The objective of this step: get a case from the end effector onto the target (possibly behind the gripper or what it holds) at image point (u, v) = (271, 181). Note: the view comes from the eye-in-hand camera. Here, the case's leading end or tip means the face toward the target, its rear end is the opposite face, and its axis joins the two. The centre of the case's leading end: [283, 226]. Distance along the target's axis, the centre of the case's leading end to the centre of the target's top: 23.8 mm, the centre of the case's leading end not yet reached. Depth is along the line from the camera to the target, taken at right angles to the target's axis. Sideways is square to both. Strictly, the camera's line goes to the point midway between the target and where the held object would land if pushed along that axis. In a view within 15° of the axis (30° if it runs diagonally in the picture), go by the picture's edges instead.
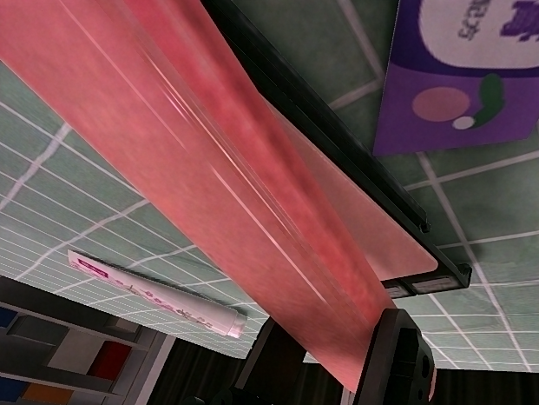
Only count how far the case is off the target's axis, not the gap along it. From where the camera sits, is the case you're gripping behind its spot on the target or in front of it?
In front
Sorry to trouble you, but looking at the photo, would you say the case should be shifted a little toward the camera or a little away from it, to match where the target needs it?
away
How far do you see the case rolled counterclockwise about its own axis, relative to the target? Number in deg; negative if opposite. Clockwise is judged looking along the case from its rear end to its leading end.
-10
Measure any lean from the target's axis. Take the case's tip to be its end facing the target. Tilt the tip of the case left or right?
Left
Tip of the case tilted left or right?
Right
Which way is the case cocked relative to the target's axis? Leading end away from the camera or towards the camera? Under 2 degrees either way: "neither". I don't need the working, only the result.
Away
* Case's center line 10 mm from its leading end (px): [267, 249]
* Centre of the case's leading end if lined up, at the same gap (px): [252, 233]
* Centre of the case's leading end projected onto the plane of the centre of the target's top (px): [300, 172]
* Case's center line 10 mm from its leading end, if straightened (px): [274, 253]
